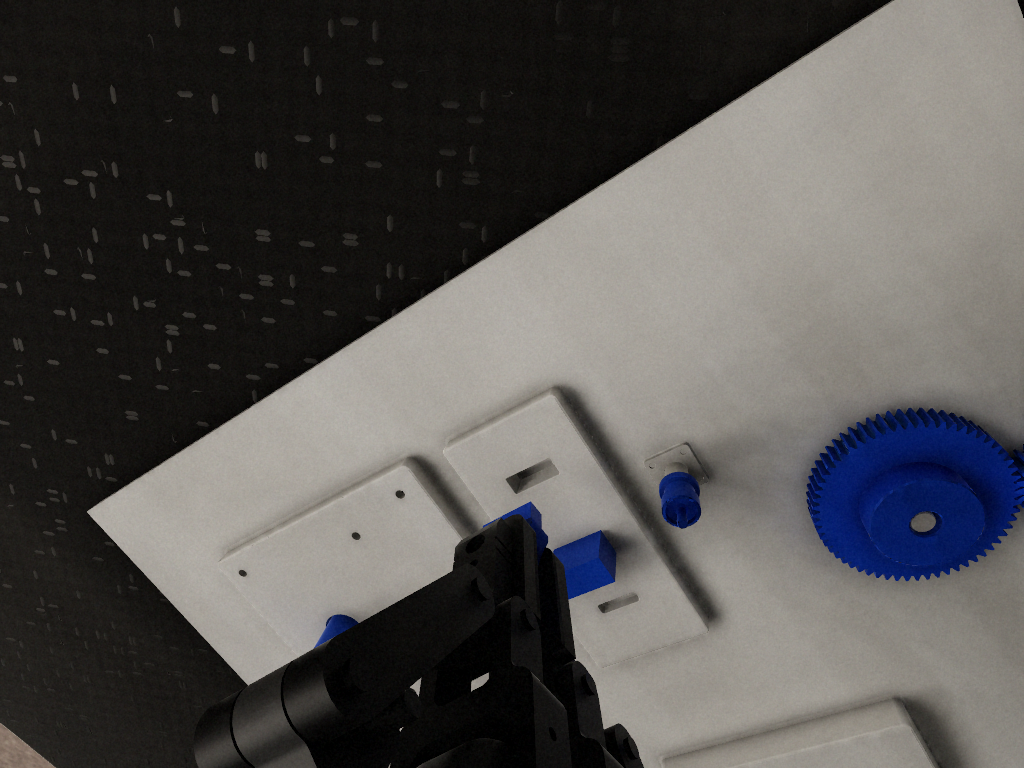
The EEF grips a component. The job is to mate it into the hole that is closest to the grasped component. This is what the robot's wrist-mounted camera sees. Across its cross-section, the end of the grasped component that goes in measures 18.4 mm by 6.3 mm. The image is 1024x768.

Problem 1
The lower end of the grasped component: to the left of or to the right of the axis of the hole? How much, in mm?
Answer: Left, 2.5 mm

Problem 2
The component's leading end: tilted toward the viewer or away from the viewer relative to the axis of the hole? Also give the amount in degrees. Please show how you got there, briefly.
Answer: Leading end at (511, 520)
10 mm back along its center line: (510, 541)
If it were straight, that would be at (506, 539)
The difference has a component of 0.9 px away from the viewer
At about 2.64 px/mm, that's 0.9 / 2.64 = 0.3 mm
Its rear end leans asin(0.3 / 10) = 2° that way, so its leading end points toward the viewer
Answer: Toward, 2°

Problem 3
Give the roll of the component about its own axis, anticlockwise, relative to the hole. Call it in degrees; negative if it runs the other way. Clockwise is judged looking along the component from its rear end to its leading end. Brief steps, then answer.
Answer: Across its leading end, its midline runs from (488, 532) to (536, 507)
Matched to the hole, that would run from (488, 532) to (536, 507)
So it's rolled about 0°
Answer: 0

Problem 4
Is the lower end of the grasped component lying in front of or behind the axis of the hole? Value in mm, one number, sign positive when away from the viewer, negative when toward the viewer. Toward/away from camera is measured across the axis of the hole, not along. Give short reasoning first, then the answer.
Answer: Leading end at (511, 520), hole at (532, 476)
Gap along the axis ≈ 34.6 mm
Pushed straight in, it lands at (528, 465)
Its miss has a component of 10.0 px toward the viewer
Scale that way ≈ 2.32 px/mm
Offset = 10.0 / 2.32 = 4.3 mm
Answer: -4.3

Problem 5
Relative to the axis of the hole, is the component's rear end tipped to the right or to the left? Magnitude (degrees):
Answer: Right, 9°

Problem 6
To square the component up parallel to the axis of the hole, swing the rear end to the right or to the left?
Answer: Left

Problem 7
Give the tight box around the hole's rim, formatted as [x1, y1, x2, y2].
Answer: [505, 457, 560, 494]

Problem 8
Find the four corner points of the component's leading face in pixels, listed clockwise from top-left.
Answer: (482, 525), (530, 501), (541, 514), (493, 538)

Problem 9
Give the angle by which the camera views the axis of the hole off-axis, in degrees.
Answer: 33°

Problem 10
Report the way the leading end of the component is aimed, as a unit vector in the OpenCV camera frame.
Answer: [0.03, -0.46, 0.89]

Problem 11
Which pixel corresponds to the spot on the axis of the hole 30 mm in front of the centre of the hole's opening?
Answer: (518, 524)
